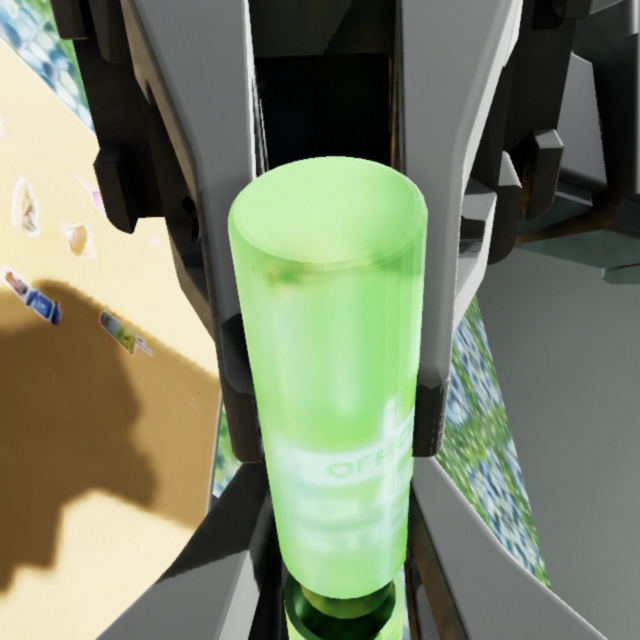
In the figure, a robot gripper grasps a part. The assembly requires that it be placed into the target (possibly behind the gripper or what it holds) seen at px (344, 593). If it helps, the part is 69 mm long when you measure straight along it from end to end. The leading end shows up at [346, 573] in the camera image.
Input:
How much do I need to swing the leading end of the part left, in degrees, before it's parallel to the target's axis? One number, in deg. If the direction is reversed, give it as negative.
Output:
+1
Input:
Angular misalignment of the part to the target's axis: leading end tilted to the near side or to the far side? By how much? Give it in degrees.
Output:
far side, 1 degree
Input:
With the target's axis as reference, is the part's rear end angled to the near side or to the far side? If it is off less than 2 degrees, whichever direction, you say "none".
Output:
none
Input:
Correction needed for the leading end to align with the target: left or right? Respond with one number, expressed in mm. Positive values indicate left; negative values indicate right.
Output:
0
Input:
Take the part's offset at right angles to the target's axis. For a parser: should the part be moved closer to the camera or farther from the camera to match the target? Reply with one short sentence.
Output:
It should be moved closer to the camera.
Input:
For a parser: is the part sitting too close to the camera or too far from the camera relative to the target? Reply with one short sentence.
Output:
It is too far from the camera.
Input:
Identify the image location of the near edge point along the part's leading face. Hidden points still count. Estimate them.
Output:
[347, 619]
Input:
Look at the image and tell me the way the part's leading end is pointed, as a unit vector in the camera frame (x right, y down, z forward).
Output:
[0.05, 0.73, 0.68]
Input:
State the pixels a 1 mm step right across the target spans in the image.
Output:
6.4
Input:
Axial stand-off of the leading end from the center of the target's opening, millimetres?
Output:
3 mm
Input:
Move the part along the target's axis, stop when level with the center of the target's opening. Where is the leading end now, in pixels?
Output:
[346, 582]
